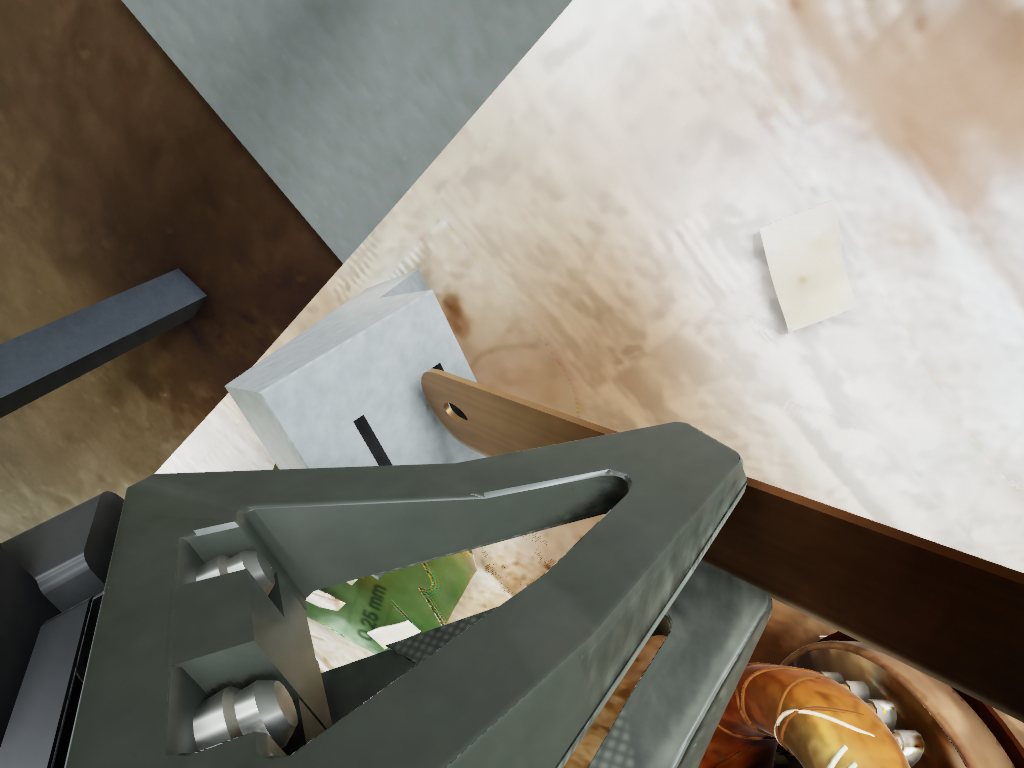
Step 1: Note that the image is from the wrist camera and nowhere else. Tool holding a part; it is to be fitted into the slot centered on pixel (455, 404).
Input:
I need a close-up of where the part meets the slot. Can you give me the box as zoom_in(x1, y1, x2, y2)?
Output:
zoom_in(320, 250, 570, 500)
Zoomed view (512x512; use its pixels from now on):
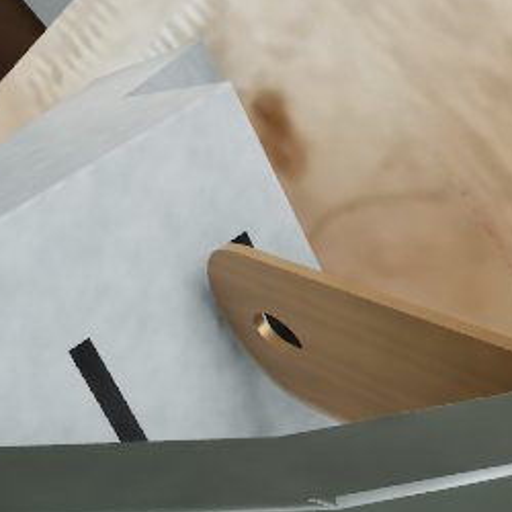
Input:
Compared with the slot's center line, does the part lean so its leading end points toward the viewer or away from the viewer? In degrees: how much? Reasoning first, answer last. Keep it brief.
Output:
Leading end at (222, 305)
30 mm back along its center line: (372, 369)
If it were straight, that would be at (367, 323)
The difference has a component of 13.2 px away from the viewer
At about 7.56 px/mm, that's 13.2 / 7.56 = 1.7 mm
Its tail end leans asin(1.7 / 30) = 3° that way, so its leading end points toward the viewer
Answer: 3° toward
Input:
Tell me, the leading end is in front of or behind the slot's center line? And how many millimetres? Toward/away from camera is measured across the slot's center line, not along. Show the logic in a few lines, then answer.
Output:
Leading end at (222, 305), slot at (277, 316)
Gap along the axis ≈ 2.4 mm
Pushed straight in, it lands at (213, 304)
Its miss has a component of 65.4 px toward the viewer
Scale that way ≈ 6.72 px/mm
Offset = 65.4 / 6.72 = 9.7 mm
Answer: 9.7 mm in front
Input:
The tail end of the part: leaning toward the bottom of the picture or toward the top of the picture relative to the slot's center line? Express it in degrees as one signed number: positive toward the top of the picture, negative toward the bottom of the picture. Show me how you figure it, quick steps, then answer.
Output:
Leading end at (222, 305)
30 mm back along its center line: (372, 369)
If it were straight, that would be at (367, 323)
The difference has a component of 45.0 px toward the bottom of the picture
At about 9.53 px/mm, that's 45.0 / 9.53 = 4.7 mm
Its tail end leans asin(4.7 / 30) = 9° that way, so its leading end points toward the top of the picture
Answer: -9
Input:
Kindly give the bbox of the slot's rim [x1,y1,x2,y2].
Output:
[227, 230, 323, 398]
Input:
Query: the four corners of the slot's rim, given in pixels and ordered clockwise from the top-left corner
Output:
(227, 242), (245, 230), (323, 385), (307, 398)
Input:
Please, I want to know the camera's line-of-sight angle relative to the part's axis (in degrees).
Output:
35
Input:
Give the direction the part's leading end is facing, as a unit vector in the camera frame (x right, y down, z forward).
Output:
[-0.63, -0.21, 0.75]
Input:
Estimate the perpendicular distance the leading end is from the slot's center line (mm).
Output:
9.7
